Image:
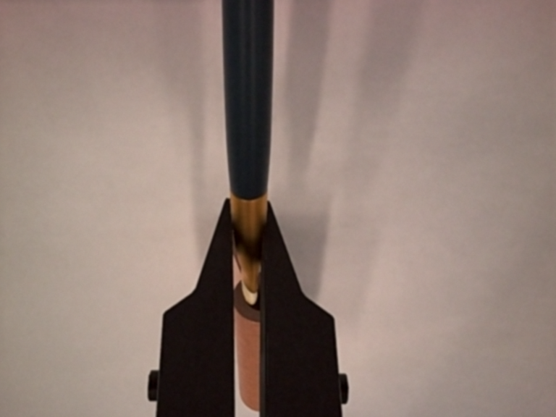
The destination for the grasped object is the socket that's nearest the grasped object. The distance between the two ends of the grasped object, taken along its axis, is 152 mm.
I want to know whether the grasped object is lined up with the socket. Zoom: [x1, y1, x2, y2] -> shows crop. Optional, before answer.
[210, 220, 350, 360]
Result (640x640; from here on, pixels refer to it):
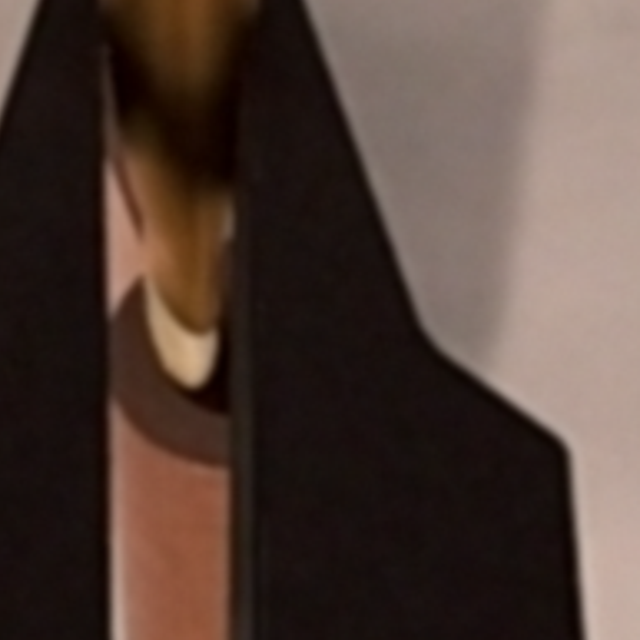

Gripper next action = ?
Move the grasped object 3.2 mm right and 4.1 mm away from the camera. Then guide it straight in.

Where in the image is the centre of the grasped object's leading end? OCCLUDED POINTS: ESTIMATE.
(180, 365)

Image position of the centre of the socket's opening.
(238, 350)

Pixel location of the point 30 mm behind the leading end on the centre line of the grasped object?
(178, 40)

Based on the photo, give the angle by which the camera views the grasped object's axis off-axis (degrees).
30°

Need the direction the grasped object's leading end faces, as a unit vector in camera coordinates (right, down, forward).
[-0.03, 0.61, 0.79]

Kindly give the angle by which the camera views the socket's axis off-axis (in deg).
31°

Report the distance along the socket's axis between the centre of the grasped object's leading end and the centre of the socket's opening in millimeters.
5.4 mm

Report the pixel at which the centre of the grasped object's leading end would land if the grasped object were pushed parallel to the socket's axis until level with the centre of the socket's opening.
(181, 415)

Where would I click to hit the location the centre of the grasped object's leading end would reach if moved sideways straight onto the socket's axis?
(237, 299)

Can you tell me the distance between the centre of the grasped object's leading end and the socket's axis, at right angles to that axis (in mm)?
5.2 mm

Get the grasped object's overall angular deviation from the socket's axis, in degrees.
2°
